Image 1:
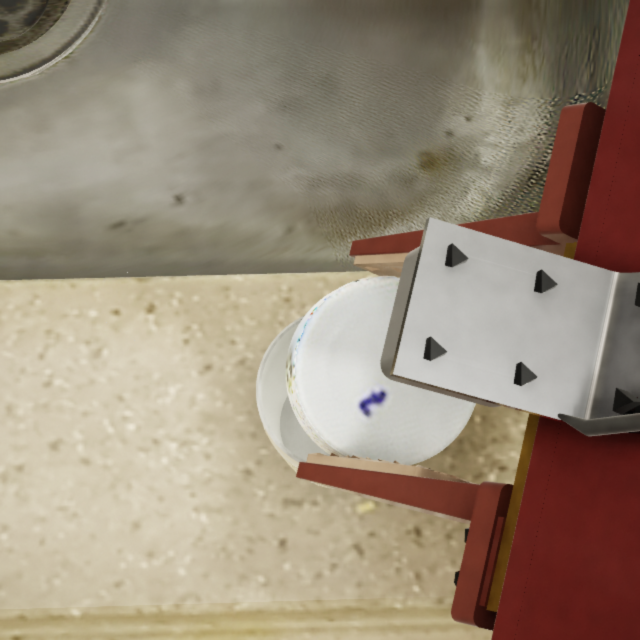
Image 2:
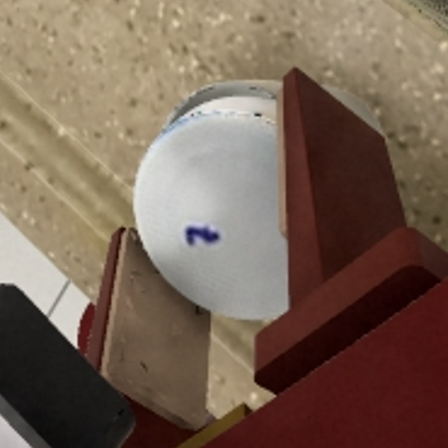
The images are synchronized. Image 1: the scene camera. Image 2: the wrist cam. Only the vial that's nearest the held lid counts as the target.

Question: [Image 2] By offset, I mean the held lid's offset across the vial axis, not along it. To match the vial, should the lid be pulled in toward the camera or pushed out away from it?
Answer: Pushed out
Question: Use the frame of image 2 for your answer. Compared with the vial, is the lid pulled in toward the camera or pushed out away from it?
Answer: Pulled in
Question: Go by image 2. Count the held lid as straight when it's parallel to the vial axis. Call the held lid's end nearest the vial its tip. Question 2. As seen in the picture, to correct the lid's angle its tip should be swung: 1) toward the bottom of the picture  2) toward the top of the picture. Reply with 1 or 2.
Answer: 1
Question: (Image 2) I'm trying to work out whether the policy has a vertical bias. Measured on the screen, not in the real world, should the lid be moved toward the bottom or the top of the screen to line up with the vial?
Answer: Top
